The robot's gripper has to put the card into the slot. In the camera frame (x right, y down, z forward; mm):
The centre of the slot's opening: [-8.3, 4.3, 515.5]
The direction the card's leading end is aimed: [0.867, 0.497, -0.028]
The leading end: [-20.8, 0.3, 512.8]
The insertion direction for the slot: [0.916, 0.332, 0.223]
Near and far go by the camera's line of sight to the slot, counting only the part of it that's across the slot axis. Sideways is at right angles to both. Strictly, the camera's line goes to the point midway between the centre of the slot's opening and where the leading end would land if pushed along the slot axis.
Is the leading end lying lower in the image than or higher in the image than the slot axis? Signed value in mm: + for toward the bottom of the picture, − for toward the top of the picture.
0
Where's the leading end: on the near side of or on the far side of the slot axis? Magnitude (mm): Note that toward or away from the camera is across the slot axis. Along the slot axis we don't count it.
0 mm
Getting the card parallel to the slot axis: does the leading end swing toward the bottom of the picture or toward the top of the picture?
up
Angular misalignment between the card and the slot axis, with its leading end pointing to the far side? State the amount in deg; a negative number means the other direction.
-14
